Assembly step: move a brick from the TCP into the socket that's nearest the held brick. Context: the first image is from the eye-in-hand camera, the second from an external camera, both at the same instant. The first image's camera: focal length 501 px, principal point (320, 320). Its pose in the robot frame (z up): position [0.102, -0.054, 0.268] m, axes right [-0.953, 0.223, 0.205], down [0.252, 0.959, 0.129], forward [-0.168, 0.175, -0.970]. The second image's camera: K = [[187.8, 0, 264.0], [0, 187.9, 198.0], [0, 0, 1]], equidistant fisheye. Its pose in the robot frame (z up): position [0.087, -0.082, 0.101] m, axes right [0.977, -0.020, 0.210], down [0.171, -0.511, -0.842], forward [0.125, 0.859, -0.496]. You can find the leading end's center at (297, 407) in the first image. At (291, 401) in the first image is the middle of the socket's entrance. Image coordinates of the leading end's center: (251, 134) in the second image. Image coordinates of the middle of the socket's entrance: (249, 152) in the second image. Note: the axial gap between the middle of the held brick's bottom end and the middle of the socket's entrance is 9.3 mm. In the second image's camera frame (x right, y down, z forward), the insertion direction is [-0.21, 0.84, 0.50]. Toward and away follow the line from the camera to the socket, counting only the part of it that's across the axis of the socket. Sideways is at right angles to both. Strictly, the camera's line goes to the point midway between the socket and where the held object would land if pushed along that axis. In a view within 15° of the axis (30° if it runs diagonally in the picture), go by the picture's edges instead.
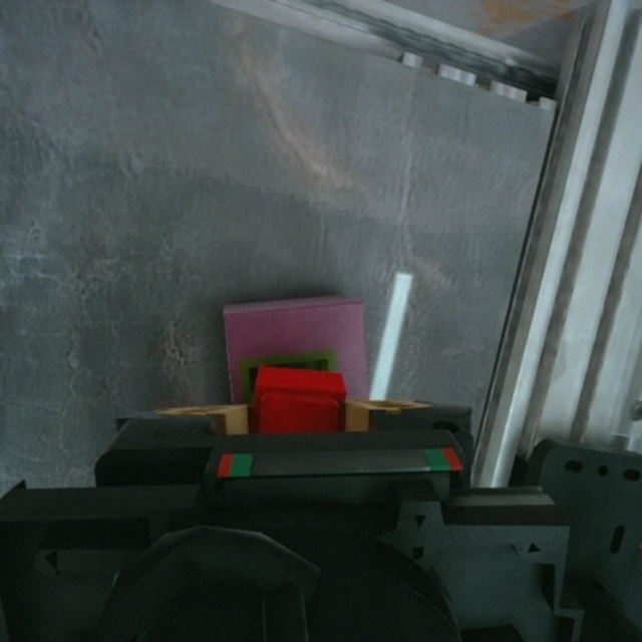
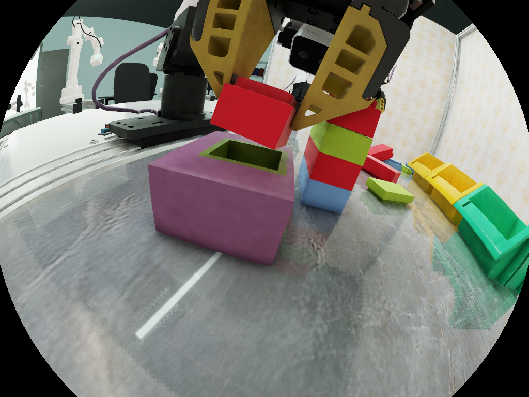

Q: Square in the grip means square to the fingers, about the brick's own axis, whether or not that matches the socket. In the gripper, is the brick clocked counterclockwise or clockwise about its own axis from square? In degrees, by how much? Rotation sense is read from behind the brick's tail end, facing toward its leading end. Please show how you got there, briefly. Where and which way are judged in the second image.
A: Across its leading end, its midline runs from (225, 123) to (280, 147)
Square in the fingers, that would run from (223, 123) to (281, 147)
So it's rolled about 6° clockwise
Answer: Clockwise, 6°
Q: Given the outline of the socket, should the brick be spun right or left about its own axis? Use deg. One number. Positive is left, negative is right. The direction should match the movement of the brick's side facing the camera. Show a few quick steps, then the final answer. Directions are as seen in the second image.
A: Across its leading end, its midline runs from (225, 123) to (280, 147)
Matched to the socket, that would run from (223, 123) to (281, 147)
So it's rolled about 9° left
Answer: -9
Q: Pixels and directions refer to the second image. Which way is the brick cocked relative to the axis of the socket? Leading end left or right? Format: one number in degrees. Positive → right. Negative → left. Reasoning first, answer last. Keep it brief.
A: Leading end at (251, 134)
20 mm back along its center line: (267, 97)
If it were straight, that would be at (260, 95)
The difference has a component of 7.5 px right
At about 2.11 px/mm, that's 7.5 / 2.11 = 3.6 mm
Its tail end leans asin(3.6 / 20) = 10° that way, so its leading end points left
Answer: -10
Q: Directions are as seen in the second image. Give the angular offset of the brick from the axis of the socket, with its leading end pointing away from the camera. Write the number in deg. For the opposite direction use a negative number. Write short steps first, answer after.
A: If it were straight, the brick would be seen about 78° from end-on
It's seen about 83° from end-on
Its tail end leans 83 - 78 = 5° away from the camera, so its leading end points toward the camera
Answer: -5
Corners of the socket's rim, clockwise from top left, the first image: (248, 367), (327, 358), (333, 434), (255, 445)
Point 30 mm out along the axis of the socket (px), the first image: (304, 426)
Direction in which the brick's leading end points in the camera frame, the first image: [-0.05, -0.24, 0.97]
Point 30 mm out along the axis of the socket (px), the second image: (261, 94)
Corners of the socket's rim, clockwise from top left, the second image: (208, 154), (229, 139), (282, 152), (278, 170)
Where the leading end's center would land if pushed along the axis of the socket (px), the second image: (248, 152)
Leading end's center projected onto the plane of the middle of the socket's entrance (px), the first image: (293, 401)
